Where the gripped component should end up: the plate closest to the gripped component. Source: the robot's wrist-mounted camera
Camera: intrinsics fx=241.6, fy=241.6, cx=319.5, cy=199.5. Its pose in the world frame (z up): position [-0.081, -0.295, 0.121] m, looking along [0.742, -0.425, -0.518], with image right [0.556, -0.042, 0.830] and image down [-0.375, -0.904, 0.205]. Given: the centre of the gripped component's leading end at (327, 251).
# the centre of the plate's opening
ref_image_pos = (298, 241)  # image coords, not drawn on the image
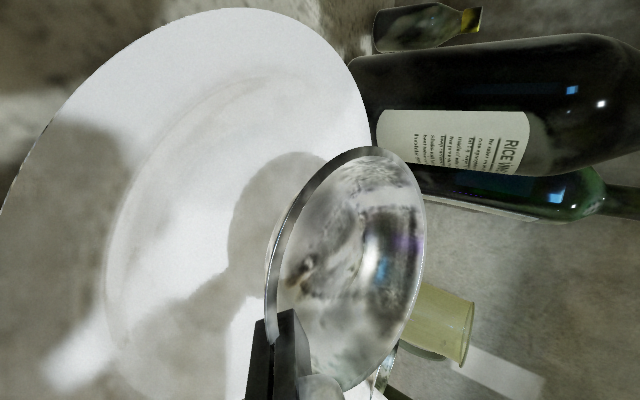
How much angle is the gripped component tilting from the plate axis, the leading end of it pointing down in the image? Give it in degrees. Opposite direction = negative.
0
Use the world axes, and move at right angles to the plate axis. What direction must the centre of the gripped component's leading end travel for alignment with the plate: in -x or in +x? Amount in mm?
-x, 1 mm
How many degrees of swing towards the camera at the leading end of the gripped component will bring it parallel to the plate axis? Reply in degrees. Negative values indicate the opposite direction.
18
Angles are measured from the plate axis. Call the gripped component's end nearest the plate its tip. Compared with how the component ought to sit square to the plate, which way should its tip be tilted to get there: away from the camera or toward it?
Toward it
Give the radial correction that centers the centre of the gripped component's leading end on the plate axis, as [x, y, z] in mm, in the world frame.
[-0.8, 0.4, 0.0]
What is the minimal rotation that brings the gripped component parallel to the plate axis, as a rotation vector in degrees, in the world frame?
[12, 13, 0]
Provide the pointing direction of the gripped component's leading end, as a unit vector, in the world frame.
[0.22, -0.21, -0.95]
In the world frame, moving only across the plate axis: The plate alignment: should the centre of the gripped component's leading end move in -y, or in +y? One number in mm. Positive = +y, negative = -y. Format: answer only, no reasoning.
0
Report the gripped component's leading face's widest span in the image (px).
133 px
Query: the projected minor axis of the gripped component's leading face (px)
92 px
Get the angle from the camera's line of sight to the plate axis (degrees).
57 deg
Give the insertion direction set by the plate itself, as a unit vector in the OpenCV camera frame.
[-0.83, -0.21, 0.52]
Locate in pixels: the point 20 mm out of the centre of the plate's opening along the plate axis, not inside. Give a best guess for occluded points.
(326, 251)
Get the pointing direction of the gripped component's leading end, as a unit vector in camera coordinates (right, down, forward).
[-0.66, -0.09, 0.75]
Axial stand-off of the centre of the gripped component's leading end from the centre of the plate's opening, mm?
21 mm
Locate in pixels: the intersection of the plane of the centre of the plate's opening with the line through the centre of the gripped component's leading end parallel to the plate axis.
(299, 241)
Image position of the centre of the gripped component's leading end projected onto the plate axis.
(326, 251)
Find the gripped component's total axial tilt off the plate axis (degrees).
18 deg
